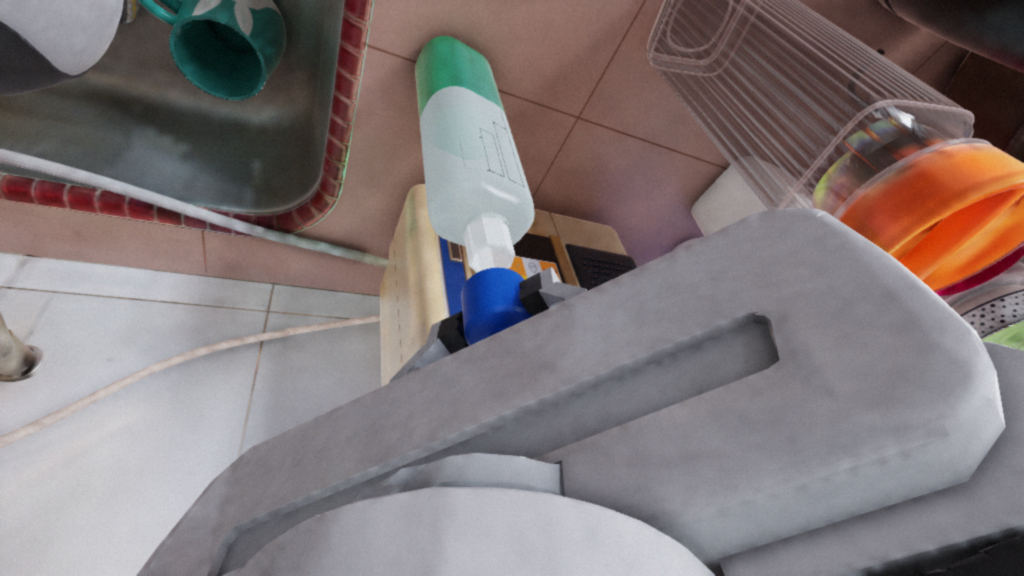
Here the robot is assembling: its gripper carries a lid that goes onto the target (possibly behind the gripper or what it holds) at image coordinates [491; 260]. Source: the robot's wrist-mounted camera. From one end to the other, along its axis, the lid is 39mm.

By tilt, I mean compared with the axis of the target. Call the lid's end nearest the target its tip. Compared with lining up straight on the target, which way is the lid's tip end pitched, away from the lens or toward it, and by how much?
Away from the lens, 10°
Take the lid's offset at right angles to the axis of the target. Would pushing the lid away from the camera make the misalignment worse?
No
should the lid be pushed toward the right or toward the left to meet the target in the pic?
toward the right
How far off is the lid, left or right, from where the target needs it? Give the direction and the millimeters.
1.7 mm left
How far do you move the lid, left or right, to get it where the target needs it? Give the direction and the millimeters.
1.7 mm right
